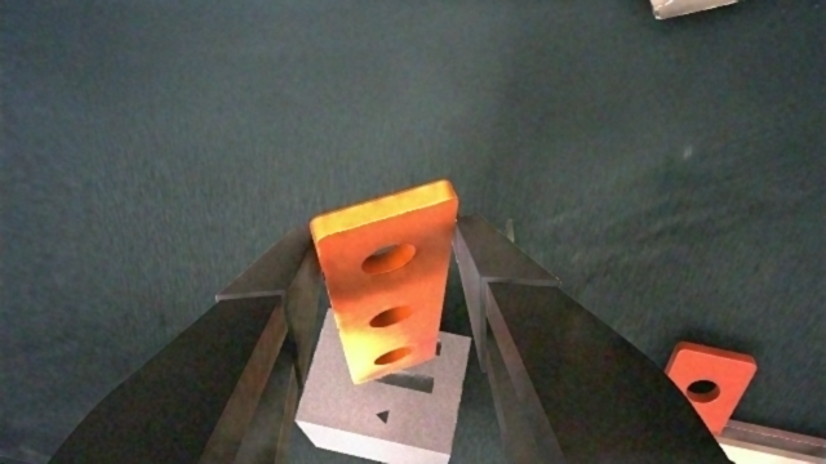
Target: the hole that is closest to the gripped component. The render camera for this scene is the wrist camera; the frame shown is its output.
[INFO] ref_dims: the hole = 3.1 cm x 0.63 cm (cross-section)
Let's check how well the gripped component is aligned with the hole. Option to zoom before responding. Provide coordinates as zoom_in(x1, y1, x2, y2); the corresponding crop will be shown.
zoom_in(240, 214, 490, 464)
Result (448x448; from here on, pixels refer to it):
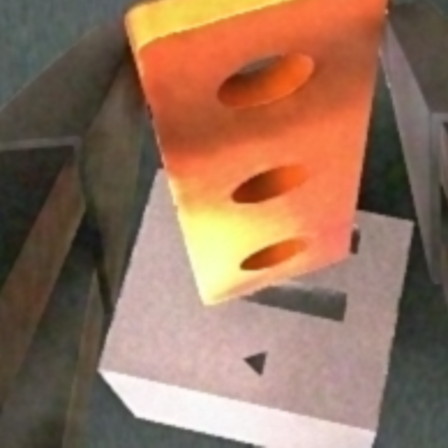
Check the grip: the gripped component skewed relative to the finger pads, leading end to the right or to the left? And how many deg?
Left, 3°
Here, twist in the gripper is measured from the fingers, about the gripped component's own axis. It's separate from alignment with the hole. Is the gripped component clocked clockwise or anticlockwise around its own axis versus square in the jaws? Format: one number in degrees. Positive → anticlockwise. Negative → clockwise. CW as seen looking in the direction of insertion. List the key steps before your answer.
Across its leading end, its midline runs from (201, 295) to (343, 246)
Square in the fingers, that would run from (198, 273) to (347, 267)
So it's rolled about 17° anticlockwise
Answer: 17
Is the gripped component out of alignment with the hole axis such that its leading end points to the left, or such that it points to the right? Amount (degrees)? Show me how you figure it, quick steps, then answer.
Leading end at (273, 270)
50 mm back along its center line: (269, 179)
If it were straight, that would be at (264, 180)
The difference has a component of 5.1 px to the right
At about 6.41 px/mm, that's 5.1 / 6.41 = 0.8 mm
Its tail end leans asin(0.8 / 50) = 1° that way, so its leading end points to the left
Answer: Left, 1°
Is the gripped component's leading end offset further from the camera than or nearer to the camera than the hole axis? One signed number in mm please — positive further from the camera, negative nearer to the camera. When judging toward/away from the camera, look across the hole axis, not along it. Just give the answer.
-0.3
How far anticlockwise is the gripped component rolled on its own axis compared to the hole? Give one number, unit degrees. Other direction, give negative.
32
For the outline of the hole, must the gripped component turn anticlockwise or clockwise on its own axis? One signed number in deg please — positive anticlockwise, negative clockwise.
-32
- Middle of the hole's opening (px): (273, 291)
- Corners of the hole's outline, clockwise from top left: (205, 262), (349, 293), (343, 322), (198, 290)
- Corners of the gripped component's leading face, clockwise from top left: (198, 283), (338, 234), (347, 258), (205, 307)
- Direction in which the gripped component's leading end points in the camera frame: [-0.02, 0.48, 0.88]
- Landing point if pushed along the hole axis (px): (275, 293)
